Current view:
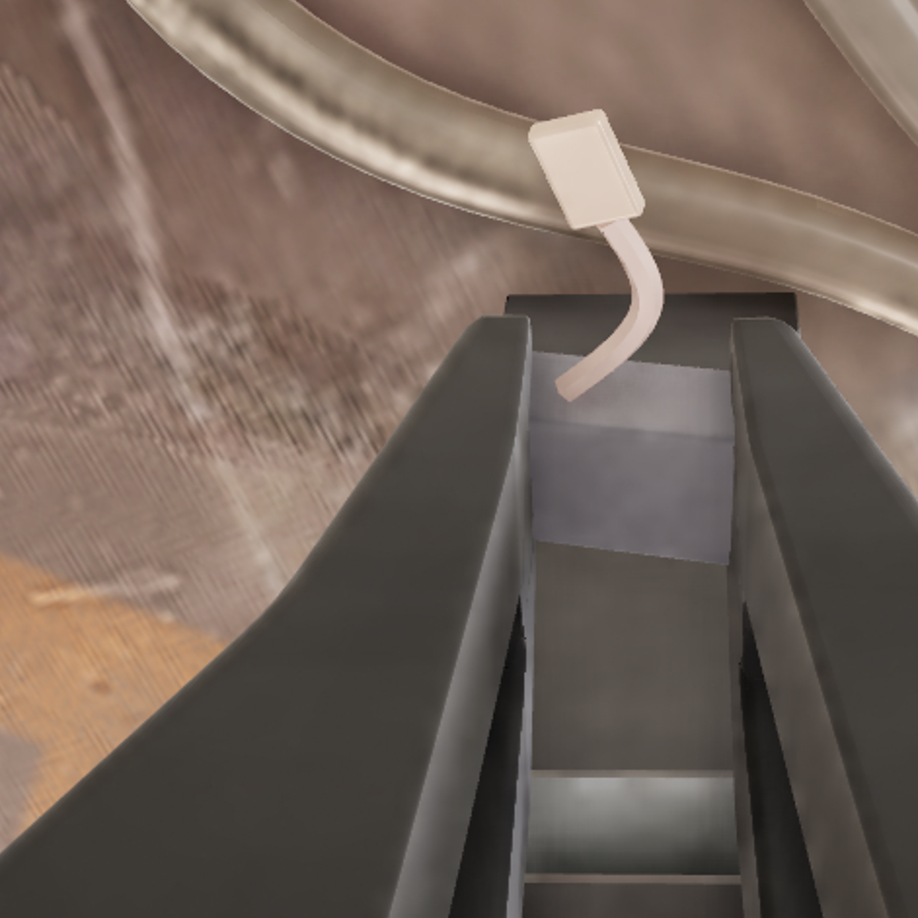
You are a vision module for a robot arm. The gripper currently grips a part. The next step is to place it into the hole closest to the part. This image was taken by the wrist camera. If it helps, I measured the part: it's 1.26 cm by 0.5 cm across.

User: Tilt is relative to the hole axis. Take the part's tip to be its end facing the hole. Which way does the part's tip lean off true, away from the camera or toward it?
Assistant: Away
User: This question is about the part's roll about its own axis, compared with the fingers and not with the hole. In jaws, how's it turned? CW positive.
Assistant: +9°
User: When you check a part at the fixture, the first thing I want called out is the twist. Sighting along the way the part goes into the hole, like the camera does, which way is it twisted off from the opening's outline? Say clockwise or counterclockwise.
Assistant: clockwise
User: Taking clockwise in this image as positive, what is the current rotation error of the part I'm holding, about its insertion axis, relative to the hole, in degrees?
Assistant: +8°
